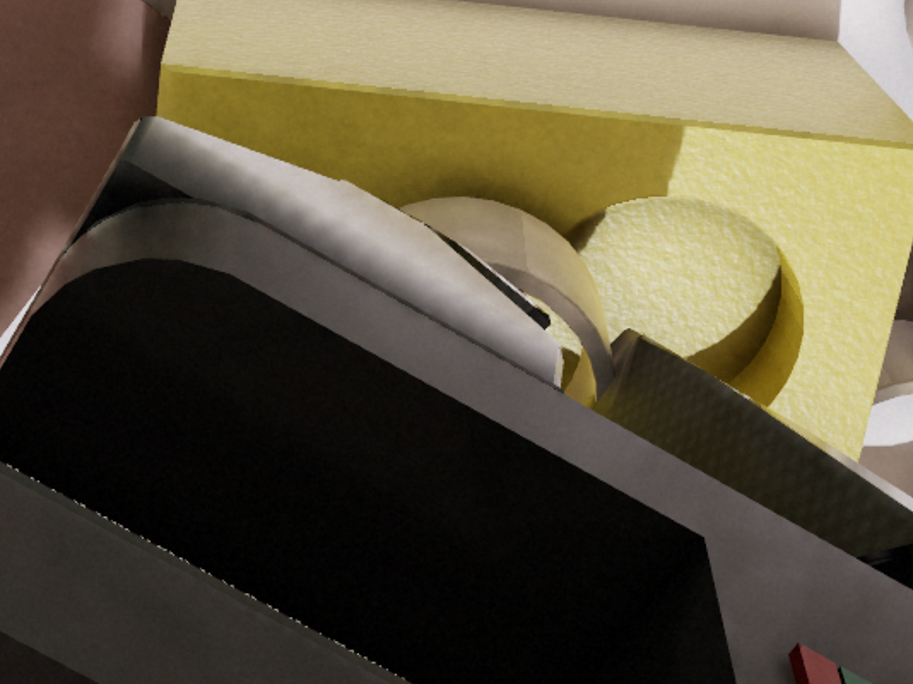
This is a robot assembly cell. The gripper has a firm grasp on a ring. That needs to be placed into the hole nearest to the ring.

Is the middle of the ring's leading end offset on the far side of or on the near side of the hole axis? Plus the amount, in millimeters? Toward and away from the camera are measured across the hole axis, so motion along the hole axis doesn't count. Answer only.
Near side, 6.7 mm
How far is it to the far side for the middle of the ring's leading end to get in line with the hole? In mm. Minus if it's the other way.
6.7
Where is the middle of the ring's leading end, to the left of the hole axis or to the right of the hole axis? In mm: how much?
Left, 17.0 mm
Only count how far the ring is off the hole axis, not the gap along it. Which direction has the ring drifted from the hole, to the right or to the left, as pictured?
It has drifted to the left.
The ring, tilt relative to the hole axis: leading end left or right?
Right
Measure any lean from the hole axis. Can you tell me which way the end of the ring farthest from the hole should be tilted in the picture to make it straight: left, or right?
Right
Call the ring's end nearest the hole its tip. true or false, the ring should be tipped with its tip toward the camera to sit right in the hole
true
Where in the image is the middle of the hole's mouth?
(657, 330)
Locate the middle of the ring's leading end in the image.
(458, 331)
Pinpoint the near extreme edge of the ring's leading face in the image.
(417, 201)
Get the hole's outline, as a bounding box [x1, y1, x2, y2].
[511, 195, 803, 458]
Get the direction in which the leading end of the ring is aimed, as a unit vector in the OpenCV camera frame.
[0.08, -0.31, 0.95]
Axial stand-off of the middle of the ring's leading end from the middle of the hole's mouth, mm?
2.9 mm
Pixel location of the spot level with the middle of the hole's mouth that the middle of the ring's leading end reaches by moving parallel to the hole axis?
(455, 316)
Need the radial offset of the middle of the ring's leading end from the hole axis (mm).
18.2 mm
